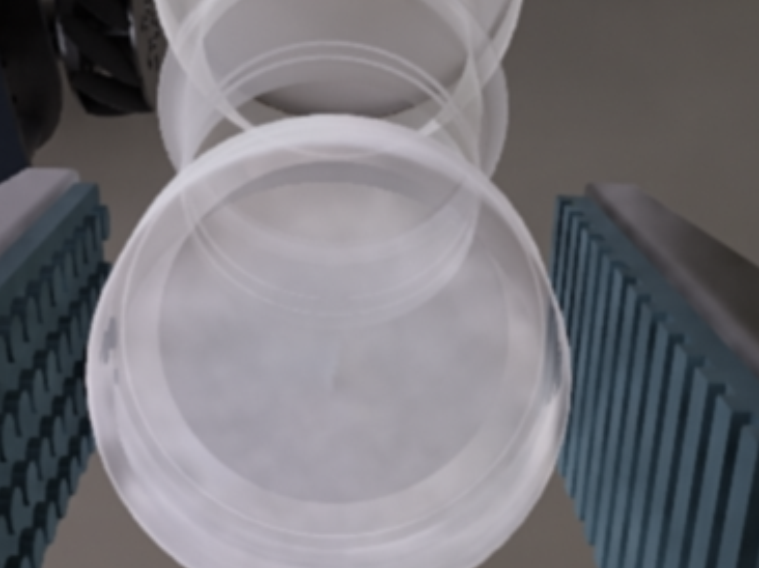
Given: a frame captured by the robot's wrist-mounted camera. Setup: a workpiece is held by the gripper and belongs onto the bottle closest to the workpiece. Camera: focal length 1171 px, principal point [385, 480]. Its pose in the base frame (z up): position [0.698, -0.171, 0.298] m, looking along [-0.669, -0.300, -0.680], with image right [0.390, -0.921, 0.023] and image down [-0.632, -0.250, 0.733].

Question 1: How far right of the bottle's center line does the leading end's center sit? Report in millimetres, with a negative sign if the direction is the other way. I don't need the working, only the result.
0
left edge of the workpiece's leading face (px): [114, 336]
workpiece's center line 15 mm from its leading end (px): [330, 383]
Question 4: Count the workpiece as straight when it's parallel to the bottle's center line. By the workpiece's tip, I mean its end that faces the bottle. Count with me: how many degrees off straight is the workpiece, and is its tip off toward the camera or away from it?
26 degrees, away from the camera.
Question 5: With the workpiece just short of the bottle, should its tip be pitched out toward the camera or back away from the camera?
Out toward the camera
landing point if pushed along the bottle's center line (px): [335, 199]
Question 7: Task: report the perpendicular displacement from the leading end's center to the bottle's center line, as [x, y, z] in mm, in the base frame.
[-0.3, 0.4, 0.0]
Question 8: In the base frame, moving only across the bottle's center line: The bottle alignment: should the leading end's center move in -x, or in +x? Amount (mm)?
0 mm
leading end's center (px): [334, 341]
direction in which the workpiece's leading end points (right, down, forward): [-0.02, -0.35, 0.94]
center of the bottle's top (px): [331, 200]
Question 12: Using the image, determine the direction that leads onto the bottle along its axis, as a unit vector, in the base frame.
[0.00, 0.00, -1.00]
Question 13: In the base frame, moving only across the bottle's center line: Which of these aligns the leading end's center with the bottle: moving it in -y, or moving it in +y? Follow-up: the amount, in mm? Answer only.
0 mm
